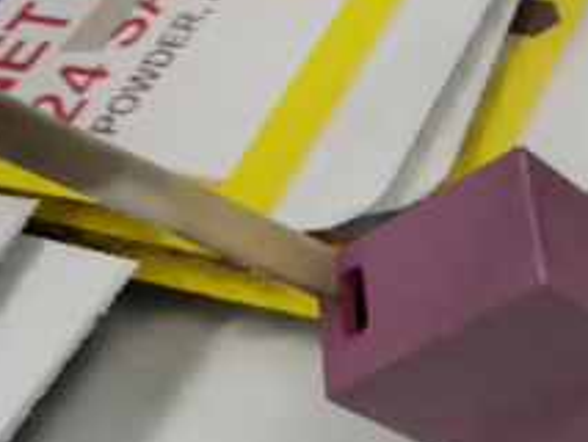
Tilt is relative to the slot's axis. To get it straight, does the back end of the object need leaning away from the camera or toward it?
Toward the camera
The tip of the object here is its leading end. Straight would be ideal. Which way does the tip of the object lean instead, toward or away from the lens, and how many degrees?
Toward the lens, 5°
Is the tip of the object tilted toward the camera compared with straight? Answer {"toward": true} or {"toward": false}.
{"toward": true}
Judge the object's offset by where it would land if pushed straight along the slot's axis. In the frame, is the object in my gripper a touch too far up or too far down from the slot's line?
up
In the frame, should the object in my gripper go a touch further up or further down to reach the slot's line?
down
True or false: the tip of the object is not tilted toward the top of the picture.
False
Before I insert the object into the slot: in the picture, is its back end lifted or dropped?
Dropped
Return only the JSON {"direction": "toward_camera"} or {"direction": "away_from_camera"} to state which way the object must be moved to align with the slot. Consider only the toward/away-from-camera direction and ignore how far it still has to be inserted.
{"direction": "toward_camera"}
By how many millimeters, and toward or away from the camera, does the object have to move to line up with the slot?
4 mm toward the camera.
